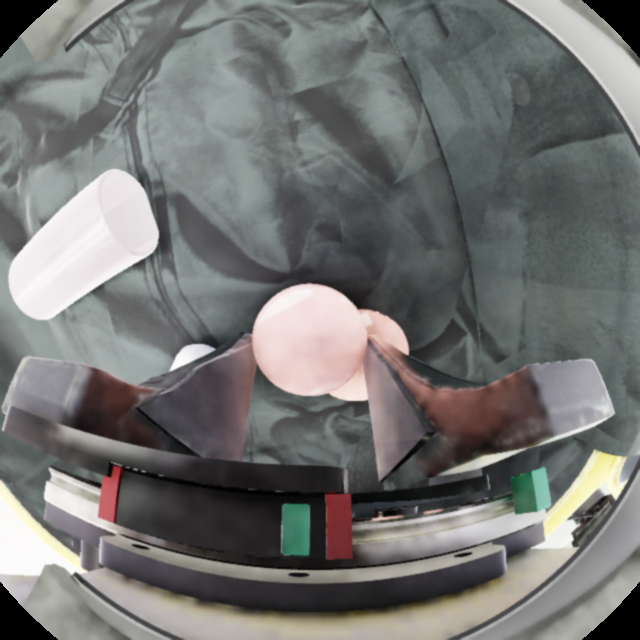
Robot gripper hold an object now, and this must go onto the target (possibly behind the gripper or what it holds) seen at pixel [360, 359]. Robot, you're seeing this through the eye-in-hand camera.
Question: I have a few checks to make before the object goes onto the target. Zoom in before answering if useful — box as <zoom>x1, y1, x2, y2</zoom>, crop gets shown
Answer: <zoom>110, 90, 500, 480</zoom>
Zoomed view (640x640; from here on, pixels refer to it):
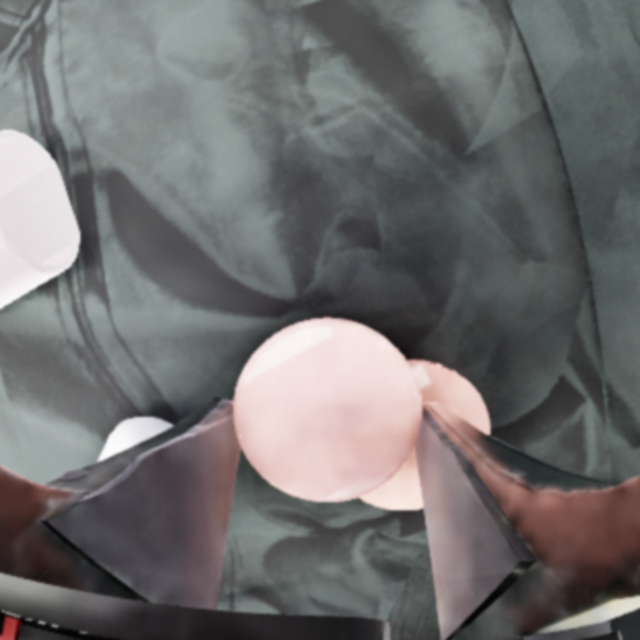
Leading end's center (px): (327, 409)
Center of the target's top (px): (411, 442)
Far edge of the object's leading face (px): (347, 490)
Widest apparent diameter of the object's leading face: 181 px
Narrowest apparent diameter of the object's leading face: 174 px
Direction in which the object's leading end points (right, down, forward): [-0.04, -0.20, 0.98]
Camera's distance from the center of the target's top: 16.1 cm
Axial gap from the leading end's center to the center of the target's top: 8 mm
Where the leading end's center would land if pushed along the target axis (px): (327, 400)

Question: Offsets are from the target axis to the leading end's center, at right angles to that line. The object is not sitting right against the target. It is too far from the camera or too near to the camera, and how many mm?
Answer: Too near to the camera, by 21 mm.

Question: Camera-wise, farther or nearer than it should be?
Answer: Nearer

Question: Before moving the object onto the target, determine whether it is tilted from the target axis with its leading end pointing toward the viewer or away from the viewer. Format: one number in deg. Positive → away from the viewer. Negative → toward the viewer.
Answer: +6

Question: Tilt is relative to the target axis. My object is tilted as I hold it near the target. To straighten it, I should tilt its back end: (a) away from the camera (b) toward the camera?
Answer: a

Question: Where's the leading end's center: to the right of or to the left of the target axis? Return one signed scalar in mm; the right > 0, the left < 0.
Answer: -24

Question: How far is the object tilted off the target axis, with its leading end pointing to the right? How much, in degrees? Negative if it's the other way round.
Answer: -2

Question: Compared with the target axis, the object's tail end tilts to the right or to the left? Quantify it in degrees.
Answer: Right, 2°
